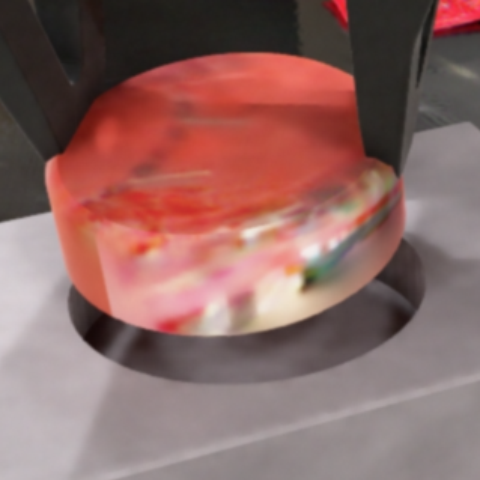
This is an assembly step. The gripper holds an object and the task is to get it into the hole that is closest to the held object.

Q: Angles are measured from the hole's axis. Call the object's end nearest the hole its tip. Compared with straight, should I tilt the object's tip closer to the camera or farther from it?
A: Closer to the camera.
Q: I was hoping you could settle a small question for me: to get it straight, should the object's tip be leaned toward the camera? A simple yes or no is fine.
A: Yes
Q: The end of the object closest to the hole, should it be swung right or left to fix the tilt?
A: It should be swung left.
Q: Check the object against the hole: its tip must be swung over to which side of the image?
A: Left
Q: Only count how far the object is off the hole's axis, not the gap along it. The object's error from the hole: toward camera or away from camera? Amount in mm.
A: Away from camera, 4.4 mm.
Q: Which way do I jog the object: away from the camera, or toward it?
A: toward
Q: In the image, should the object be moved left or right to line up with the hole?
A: Right
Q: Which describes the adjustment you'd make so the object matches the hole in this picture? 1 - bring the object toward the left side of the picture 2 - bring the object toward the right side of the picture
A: 2
